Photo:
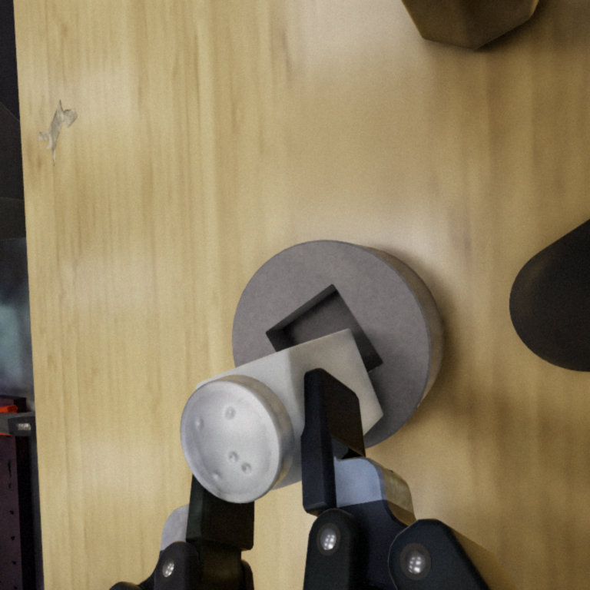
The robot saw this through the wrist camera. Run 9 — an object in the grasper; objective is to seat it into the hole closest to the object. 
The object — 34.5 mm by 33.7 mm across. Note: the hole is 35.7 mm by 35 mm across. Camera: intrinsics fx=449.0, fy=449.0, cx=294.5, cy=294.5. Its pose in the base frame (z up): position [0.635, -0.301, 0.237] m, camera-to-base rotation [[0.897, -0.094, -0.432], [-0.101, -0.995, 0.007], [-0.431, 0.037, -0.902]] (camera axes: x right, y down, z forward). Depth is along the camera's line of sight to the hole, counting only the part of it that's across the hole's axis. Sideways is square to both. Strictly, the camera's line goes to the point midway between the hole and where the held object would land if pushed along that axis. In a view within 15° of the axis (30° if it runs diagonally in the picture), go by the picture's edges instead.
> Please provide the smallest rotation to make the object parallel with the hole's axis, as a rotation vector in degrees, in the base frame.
[0, 1, 0]

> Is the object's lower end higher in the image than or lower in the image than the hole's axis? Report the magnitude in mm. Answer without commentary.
Lower, 13.6 mm

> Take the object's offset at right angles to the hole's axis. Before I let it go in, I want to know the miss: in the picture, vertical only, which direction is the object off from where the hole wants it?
Down

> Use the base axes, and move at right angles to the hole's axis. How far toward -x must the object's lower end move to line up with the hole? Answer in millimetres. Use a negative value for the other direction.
1.2

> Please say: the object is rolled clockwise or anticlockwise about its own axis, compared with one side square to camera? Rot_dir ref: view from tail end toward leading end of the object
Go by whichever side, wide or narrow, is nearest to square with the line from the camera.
Clockwise

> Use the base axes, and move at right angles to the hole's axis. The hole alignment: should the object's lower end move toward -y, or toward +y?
+y

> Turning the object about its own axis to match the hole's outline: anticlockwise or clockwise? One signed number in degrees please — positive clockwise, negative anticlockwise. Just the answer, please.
-12

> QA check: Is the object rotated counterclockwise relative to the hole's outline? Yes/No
No

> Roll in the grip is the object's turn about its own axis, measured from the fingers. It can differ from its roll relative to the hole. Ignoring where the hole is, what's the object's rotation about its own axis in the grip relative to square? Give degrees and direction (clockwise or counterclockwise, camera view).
2° clockwise

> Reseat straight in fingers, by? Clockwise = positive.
-2°

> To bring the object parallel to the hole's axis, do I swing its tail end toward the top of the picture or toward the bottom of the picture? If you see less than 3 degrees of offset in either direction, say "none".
none

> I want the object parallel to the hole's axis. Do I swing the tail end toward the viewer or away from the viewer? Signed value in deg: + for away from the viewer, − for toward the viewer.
-1

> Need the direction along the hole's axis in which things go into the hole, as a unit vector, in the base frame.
[0.00, 0.00, -1.00]

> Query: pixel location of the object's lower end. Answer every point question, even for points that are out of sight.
(327, 384)

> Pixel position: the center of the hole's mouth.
(320, 347)

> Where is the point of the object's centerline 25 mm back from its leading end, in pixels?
(298, 401)

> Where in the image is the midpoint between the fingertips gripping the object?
(277, 400)

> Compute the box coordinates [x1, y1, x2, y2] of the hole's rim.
[264, 283, 384, 408]

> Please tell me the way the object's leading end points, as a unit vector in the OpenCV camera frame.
[0.45, -0.05, 0.89]

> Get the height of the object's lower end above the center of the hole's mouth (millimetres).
0.4 mm

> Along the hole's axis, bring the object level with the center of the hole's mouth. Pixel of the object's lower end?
(327, 383)
